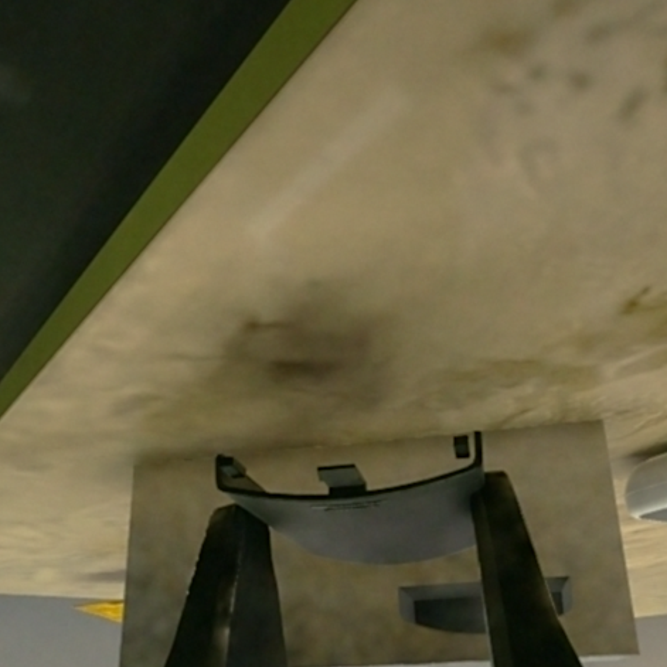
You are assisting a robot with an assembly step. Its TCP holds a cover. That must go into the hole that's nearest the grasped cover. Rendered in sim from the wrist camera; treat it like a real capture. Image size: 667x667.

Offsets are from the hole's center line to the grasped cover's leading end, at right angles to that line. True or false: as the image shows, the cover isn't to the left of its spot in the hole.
False
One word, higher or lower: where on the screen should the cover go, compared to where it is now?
lower
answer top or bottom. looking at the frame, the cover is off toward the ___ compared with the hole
top
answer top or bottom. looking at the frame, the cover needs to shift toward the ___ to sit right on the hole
bottom
